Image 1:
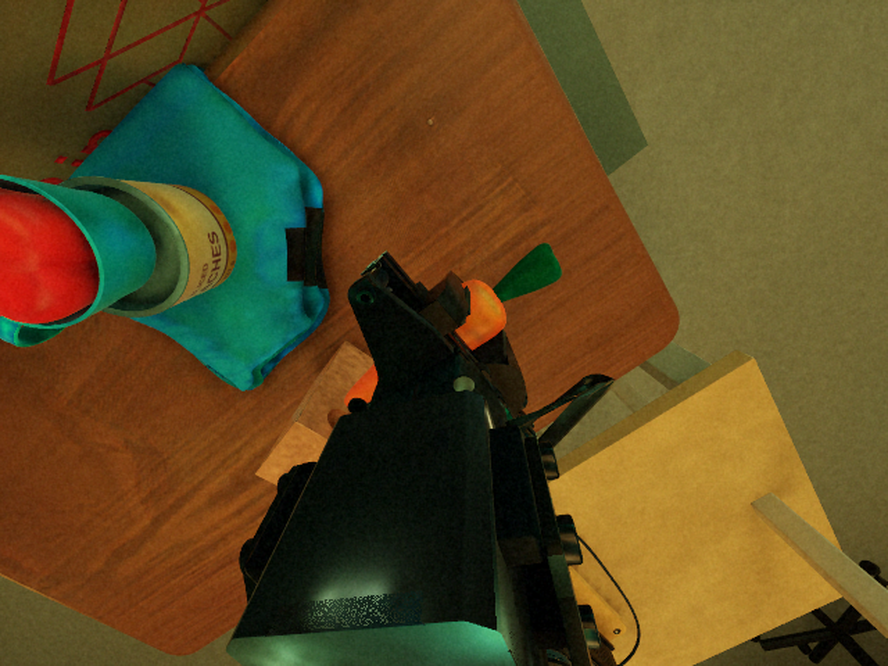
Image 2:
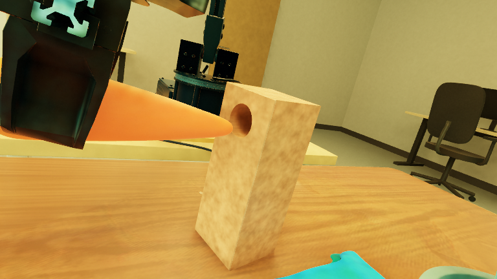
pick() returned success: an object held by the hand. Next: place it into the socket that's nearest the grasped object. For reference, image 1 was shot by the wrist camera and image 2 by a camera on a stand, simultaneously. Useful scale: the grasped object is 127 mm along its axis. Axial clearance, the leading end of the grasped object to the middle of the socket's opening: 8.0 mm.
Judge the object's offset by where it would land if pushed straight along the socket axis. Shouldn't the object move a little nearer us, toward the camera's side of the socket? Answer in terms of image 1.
Yes

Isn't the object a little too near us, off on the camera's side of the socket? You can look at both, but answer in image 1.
No

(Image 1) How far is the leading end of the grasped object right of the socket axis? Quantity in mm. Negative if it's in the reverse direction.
-5

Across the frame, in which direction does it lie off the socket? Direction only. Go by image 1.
left

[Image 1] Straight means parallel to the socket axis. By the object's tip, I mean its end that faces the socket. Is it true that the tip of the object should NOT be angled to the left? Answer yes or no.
yes
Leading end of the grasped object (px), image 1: [346, 404]
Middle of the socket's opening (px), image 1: [343, 422]
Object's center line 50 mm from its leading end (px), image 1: [421, 350]
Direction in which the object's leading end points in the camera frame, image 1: [-0.80, 0.57, 0.20]
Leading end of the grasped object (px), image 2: [232, 128]
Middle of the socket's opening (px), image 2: [240, 120]
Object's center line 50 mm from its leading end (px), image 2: [127, 114]
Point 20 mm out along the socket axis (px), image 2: [209, 119]
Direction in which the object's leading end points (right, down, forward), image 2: [0.87, 0.10, 0.49]
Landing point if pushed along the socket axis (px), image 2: [244, 129]
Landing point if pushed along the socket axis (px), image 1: [337, 414]
